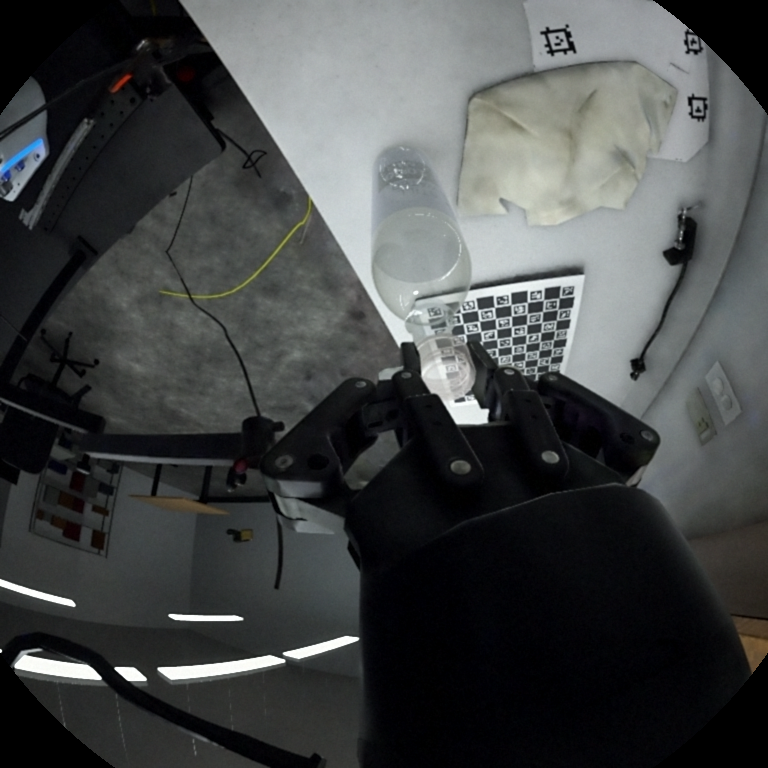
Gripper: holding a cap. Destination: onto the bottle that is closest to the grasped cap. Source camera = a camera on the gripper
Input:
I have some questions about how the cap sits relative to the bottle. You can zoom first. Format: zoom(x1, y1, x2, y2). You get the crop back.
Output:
zoom(360, 250, 530, 420)
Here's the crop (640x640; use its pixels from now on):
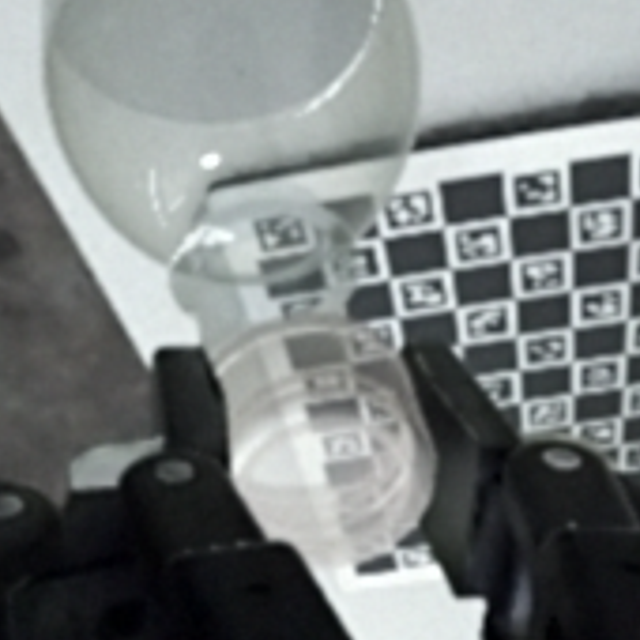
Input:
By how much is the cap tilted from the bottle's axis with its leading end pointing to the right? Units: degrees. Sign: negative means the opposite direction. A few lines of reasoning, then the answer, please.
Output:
Leading end at (302, 403)
10 mm back along its center line: (314, 448)
If it were straight, that would be at (311, 462)
The difference has a component of 4.5 px to the right
At about 7.34 px/mm, that's 4.5 / 7.34 = 0.6 mm
Its rear end leans asin(0.6 / 10) = 3° that way, so its leading end points to the left
Answer: -3
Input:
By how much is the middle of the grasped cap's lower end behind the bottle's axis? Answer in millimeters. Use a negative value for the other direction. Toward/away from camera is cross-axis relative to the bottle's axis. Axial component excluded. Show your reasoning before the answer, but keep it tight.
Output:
Leading end at (302, 403), bottle at (266, 281)
Gap along the axis ≈ 29.6 mm
Pushed straight on, it lands at (278, 252)
Its miss has a component of 26.5 px toward the viewer
Scale that way ≈ 4.29 px/mm
Offset = 26.5 / 4.29 = 6.2 mm
Answer: -6.2
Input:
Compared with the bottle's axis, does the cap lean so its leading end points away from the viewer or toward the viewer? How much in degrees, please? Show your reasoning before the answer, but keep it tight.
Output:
If it were straight, the cap would be seen about 54° from end-on
It's seen about 39° from end-on
Its rear end leans 54 - 39 = 15° toward the viewer, so its leading end points away from the viewer
Answer: 15 deg away
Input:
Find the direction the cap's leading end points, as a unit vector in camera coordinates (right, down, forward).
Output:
[-0.02, -0.67, 0.74]
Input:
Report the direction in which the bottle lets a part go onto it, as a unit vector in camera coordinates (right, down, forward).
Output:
[-0.02, -0.84, 0.54]
